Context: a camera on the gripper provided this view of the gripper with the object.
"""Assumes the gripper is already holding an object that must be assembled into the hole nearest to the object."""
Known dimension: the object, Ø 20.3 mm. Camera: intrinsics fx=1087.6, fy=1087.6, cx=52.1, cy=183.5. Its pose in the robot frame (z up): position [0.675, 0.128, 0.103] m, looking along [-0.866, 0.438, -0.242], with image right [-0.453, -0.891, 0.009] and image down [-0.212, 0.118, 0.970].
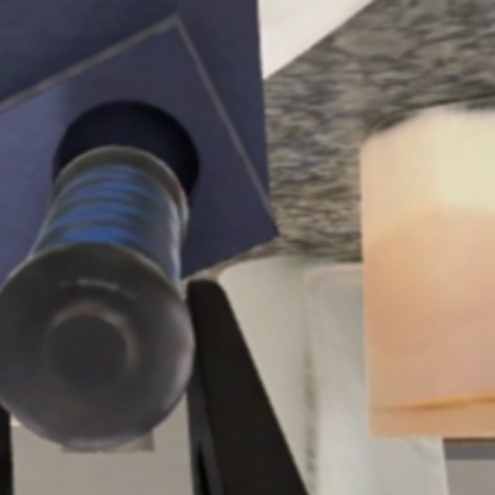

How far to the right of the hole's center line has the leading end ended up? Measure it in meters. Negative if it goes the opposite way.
-0.0002
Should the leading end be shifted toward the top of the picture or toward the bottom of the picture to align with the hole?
Up
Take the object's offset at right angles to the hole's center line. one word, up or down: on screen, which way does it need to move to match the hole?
up
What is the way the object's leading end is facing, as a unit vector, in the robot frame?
[-0.85, 0.30, -0.43]
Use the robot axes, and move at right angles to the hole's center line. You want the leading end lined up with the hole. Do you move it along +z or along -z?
-z
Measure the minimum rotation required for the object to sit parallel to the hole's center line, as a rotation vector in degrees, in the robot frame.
[-1, -1, 1]
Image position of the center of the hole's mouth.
(125, 173)
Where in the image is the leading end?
(117, 213)
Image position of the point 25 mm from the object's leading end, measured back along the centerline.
(107, 259)
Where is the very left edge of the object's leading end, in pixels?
(48, 211)
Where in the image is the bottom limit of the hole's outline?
(124, 245)
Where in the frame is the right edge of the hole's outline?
(201, 175)
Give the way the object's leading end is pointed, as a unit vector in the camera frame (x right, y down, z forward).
[0.11, -0.20, 0.97]
